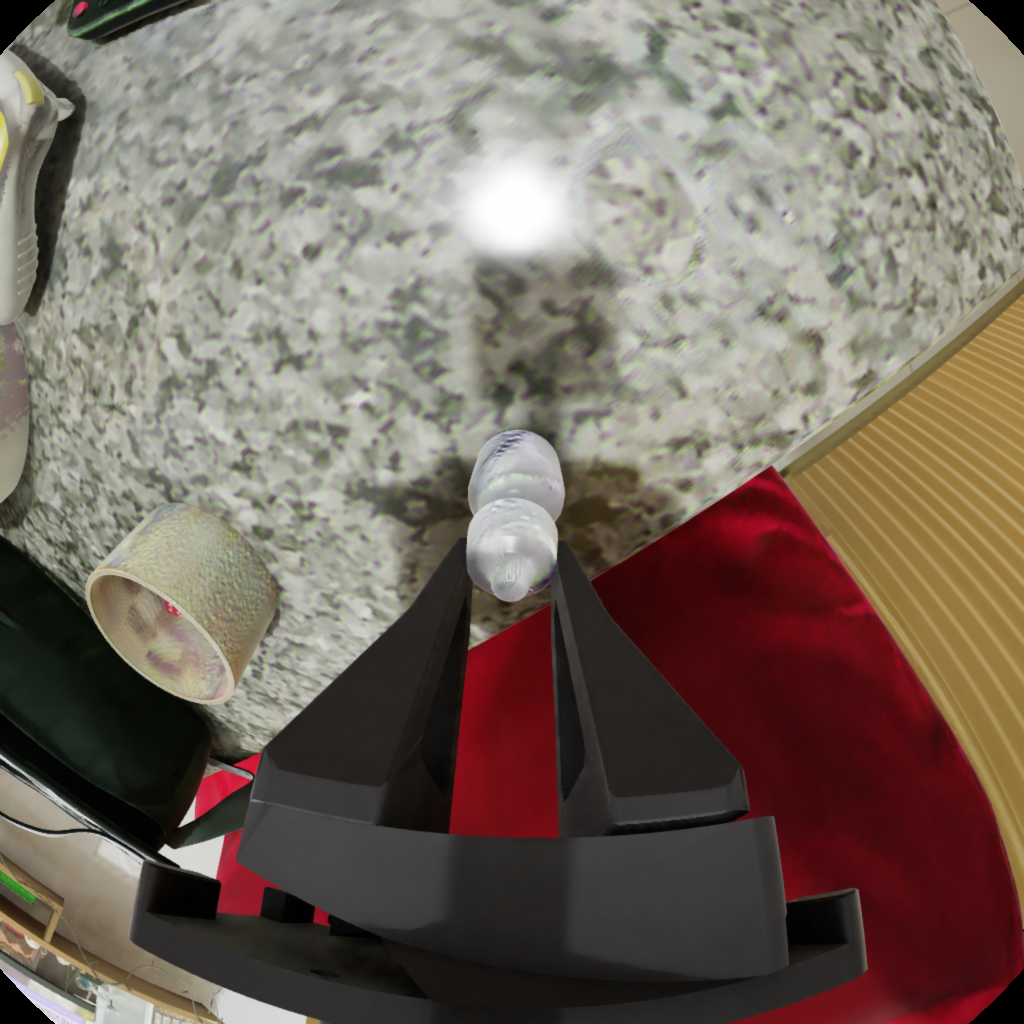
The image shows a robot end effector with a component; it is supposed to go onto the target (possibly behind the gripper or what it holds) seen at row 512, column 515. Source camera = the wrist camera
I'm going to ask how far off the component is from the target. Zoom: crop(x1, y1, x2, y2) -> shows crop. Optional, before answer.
crop(420, 410, 630, 620)
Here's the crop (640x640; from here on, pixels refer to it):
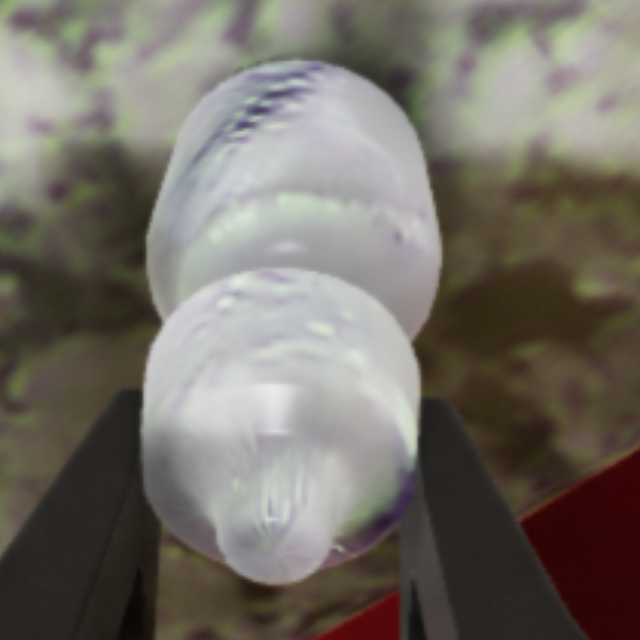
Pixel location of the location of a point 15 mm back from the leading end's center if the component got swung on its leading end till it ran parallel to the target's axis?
(276, 488)
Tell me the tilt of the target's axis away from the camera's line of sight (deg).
32
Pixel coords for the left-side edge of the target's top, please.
(200, 307)
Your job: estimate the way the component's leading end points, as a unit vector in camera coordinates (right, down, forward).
[0.03, -0.58, 0.81]
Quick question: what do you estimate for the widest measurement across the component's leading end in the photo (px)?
271
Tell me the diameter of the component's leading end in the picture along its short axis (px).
212
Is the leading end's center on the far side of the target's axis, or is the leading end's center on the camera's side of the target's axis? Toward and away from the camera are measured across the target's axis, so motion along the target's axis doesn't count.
camera's side
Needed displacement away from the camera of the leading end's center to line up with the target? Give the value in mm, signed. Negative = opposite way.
3.6
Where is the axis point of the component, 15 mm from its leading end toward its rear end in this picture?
(276, 497)
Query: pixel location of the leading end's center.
(283, 375)
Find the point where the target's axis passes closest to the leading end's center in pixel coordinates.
(284, 410)
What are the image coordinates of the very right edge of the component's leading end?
(418, 383)
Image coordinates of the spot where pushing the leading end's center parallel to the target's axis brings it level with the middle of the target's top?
(289, 279)
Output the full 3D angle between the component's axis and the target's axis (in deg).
3
